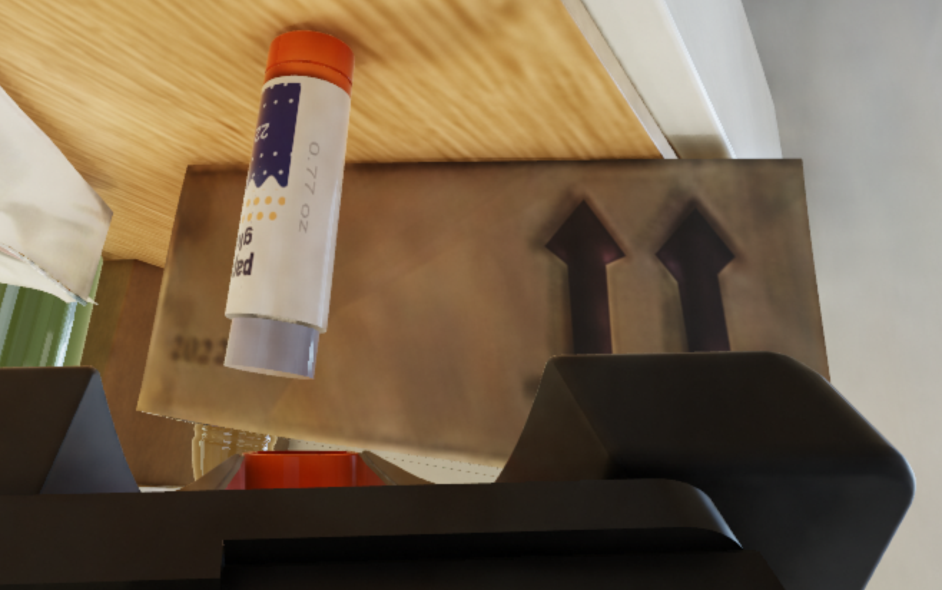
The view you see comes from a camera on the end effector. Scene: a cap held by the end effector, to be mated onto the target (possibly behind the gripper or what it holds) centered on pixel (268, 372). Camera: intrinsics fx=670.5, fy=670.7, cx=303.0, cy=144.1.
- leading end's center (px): [301, 452]
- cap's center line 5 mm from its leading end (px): [301, 476]
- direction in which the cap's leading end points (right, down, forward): [0.00, -0.92, 0.38]
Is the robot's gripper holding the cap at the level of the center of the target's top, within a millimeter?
no
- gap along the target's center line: 16 mm
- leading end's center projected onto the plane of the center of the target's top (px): [311, 378]
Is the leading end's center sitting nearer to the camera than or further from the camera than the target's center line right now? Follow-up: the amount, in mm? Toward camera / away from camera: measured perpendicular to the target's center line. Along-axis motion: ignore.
Can't tell exactly from this view: probably between 10 mm nearer and 11 mm further. I'd look again from closer, or from another side.
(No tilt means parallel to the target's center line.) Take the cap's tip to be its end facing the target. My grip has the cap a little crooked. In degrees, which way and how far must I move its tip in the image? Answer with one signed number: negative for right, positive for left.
-8°
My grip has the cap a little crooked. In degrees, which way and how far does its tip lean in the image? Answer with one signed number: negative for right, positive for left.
8°
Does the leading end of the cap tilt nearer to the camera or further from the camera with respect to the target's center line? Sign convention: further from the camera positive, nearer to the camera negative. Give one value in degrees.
0
